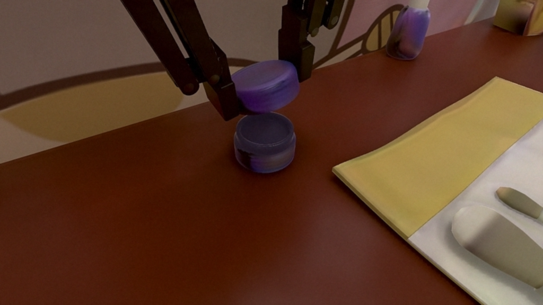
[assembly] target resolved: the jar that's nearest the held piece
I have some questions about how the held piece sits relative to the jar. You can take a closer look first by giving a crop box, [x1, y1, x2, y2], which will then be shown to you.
[190, 40, 310, 160]
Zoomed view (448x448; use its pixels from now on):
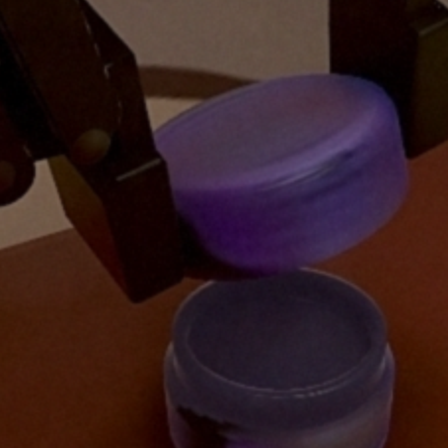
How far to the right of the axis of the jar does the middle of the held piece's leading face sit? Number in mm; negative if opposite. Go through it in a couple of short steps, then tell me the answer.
Bottom at (277, 206), jar at (279, 326)
Gap along the axis ≈ 19.8 mm
Pushed straight on, it lands at (277, 326)
Its miss has a component of 2.7 px left
Scale that way ≈ 6.93 px/mm
Offset = 2.7 / 6.93 = 0.4 mm
Answer: -0.4
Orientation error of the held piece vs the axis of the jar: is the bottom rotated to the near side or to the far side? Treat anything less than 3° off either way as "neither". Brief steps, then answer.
If it were straight, the held piece would be seen about 59° from end-on
It's seen about 64° from end-on
Its tail end leans 64 - 59 = 5° to the far side, so its bottom points to the near side
Answer: near side
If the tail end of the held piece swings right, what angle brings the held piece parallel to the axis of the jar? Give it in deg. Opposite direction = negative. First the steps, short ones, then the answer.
Bottom at (277, 206)
10 mm back along its center line: (256, 135)
If it were straight, that would be at (276, 135)
The difference has a component of 20.3 px left
At about 8.02 px/mm, that's 20.3 / 8.02 = 2.5 mm
Its tail end leans asin(2.5 / 10) = 14° that way, so its bottom points right
Answer: 14
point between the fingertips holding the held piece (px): (260, 168)
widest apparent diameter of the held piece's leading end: 268 px
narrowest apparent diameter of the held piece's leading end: 120 px
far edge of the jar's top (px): (279, 265)
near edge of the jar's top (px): (279, 399)
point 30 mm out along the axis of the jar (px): (280, 133)
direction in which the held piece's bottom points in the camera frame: [0.24, 0.76, 0.61]
